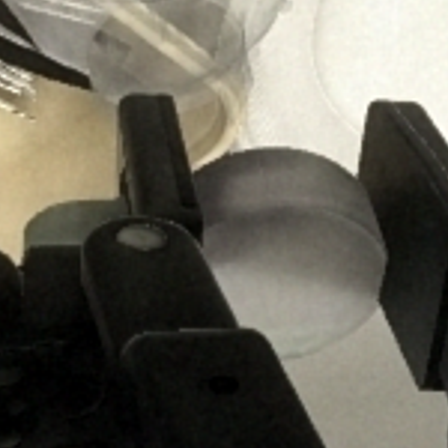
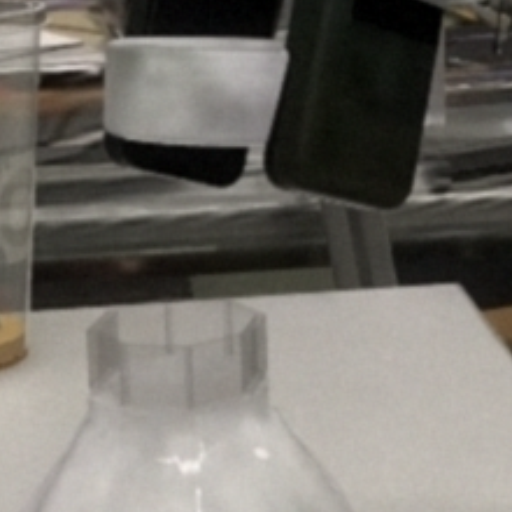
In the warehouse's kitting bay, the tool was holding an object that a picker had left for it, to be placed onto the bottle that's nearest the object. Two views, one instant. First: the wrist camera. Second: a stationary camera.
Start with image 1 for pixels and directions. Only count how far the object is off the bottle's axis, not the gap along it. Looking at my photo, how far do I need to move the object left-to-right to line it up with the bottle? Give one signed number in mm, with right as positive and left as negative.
-8.9 mm
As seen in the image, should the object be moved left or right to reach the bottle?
Left
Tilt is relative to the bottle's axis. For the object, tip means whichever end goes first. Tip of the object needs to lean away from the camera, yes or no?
No
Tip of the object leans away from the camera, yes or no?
Yes
